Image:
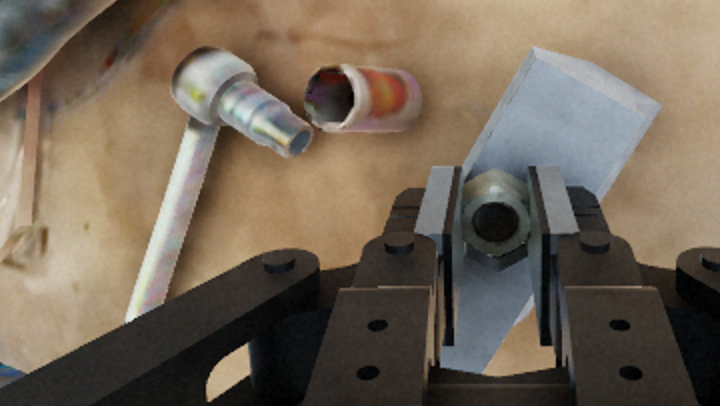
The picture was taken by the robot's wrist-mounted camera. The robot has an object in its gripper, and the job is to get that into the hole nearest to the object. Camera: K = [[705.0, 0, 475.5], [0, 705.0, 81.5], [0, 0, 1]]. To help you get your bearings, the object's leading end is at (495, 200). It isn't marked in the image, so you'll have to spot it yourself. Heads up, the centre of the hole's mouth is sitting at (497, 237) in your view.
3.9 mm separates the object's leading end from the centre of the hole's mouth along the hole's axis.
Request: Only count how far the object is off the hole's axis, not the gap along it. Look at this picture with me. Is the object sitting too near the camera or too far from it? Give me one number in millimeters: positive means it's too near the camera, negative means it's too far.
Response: +10.8 mm

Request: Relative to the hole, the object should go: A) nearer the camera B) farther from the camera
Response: B
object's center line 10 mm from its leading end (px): (495, 221)
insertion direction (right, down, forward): [0.02, -0.22, 0.98]
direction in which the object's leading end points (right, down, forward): [0.02, -0.28, 0.96]
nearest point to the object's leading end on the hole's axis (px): (497, 244)
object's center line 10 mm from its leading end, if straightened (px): (495, 218)
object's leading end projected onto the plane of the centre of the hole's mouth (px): (494, 194)
